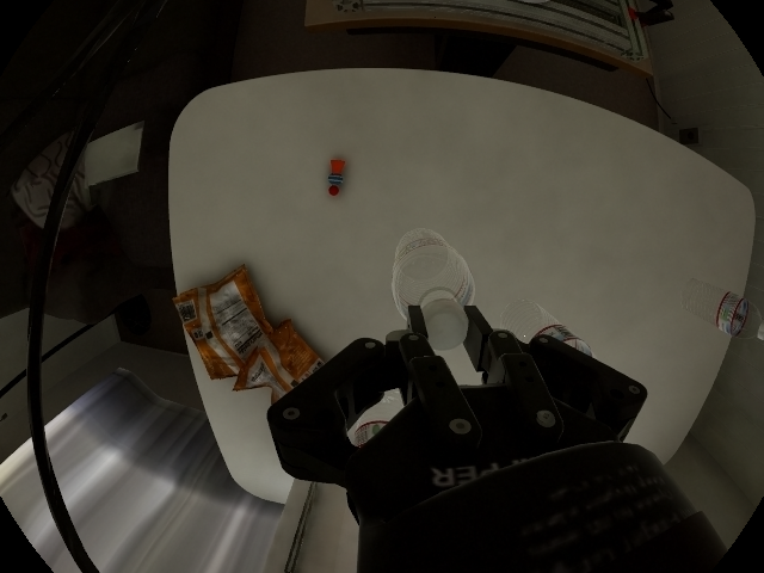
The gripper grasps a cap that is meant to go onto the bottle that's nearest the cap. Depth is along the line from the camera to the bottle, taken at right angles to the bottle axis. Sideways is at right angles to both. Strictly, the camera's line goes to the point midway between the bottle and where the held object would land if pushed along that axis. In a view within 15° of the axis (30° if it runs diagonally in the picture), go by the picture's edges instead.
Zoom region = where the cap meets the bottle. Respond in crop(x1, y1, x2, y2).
crop(380, 250, 500, 370)
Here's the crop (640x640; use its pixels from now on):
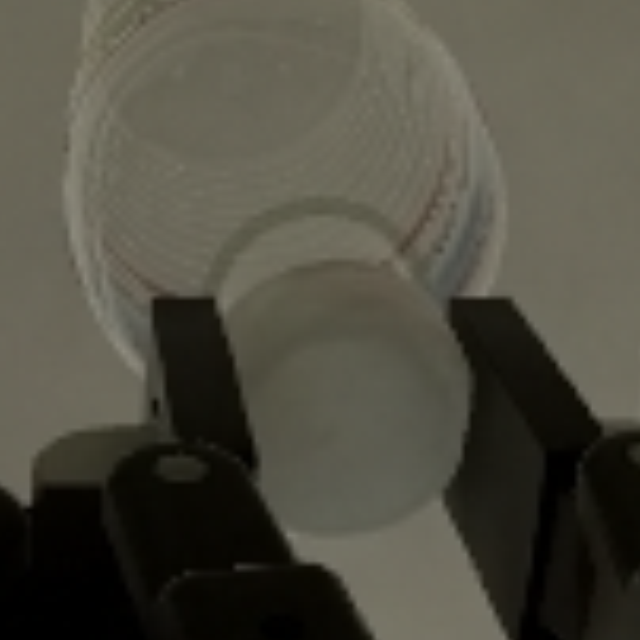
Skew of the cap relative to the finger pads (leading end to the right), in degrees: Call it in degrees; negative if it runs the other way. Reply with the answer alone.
0
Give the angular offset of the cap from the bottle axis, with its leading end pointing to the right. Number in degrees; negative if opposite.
-1
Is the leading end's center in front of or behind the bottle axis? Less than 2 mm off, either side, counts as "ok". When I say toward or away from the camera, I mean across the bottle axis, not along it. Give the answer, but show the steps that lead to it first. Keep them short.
Leading end at [328, 381], bottle at [329, 344]
Gap along the axis ≈ 7.7 mm
Pushed straight on, it lands at [318, 354]
Its miss has a component of 5.8 px away from the viewer
Scale that way ≈ 8.23 px/mm
Offset = 5.8 / 8.23 = 0.7 mm
=> ok
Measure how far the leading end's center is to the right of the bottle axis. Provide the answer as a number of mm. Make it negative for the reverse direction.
-1.5
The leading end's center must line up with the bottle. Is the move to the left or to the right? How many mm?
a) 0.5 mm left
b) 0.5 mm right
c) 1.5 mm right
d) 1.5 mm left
c
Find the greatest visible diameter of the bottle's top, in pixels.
201
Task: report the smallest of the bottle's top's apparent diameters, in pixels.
182
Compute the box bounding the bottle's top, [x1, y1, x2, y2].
[229, 248, 428, 435]
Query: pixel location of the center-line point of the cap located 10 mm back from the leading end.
[345, 423]
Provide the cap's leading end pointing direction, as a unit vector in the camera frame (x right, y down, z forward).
[0.01, -0.33, 0.94]
